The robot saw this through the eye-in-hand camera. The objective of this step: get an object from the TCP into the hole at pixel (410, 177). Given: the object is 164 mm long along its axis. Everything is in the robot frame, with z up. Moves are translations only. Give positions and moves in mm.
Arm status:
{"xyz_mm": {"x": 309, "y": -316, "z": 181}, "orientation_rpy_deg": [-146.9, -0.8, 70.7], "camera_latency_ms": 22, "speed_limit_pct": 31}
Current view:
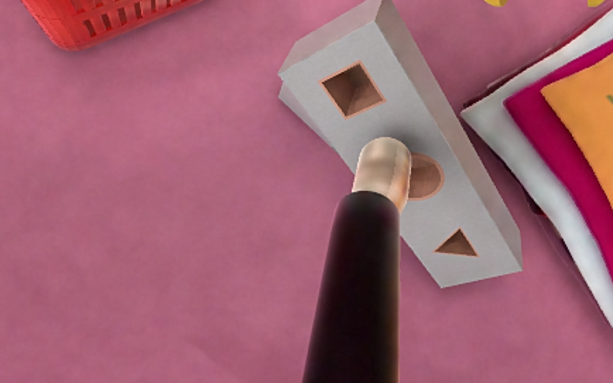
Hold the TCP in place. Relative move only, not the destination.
{"x": 0, "y": 0, "z": 0}
